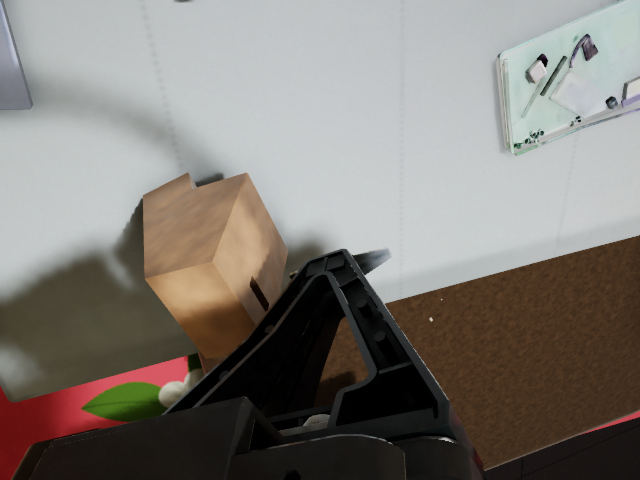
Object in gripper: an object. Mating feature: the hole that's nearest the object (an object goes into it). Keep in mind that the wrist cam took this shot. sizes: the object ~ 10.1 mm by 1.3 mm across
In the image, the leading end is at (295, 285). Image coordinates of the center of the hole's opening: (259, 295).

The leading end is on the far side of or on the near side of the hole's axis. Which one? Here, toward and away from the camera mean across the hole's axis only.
Near side
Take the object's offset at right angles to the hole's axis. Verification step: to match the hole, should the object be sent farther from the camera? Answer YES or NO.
YES
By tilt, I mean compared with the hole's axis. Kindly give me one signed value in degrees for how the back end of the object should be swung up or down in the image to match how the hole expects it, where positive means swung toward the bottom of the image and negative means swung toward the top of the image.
+5°
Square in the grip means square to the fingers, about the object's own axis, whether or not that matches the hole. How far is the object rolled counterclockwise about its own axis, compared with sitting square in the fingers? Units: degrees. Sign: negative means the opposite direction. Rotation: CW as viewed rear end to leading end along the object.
+1
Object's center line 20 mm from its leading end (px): (354, 265)
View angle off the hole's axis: 66°
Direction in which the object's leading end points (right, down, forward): [-0.91, 0.32, 0.27]
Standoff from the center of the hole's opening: 13 mm
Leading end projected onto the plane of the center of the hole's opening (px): (257, 293)
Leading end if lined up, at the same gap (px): (297, 286)
